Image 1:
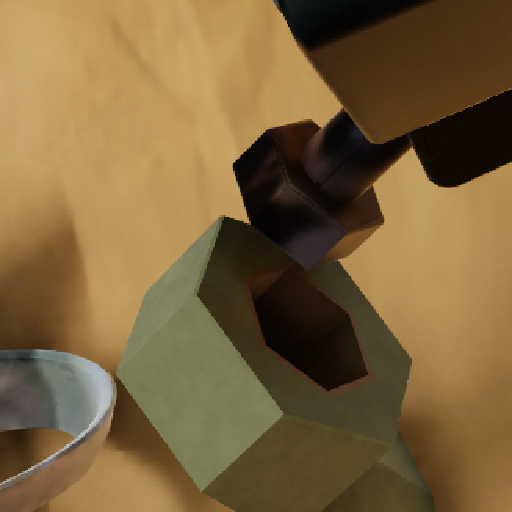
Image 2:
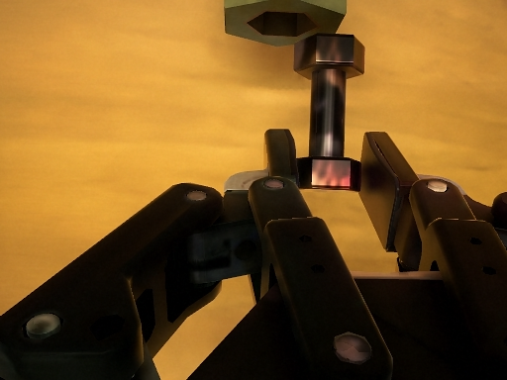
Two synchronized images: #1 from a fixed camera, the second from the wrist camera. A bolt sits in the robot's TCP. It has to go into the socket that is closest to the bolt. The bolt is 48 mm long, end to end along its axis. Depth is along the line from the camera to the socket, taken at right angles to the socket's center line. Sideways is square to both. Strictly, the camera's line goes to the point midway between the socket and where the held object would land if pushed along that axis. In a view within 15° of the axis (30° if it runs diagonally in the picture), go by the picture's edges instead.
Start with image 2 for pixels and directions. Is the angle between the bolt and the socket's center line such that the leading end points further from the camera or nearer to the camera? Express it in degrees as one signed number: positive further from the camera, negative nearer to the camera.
-1
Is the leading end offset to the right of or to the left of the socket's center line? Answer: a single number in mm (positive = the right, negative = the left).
16
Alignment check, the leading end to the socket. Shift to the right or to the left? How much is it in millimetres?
left, 16 mm
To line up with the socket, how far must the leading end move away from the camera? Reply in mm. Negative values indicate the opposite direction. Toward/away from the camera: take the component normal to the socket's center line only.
3
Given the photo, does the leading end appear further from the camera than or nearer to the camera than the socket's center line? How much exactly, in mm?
nearer, 3 mm
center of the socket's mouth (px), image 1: (308, 328)
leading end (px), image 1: (285, 215)
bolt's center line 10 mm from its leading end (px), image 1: (327, 175)
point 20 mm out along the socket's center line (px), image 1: (392, 248)
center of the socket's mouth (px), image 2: (282, 24)
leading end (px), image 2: (329, 41)
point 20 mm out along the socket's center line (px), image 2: (280, 84)
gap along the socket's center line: 7 mm
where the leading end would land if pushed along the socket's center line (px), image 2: (330, 21)
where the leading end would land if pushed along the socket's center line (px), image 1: (258, 242)
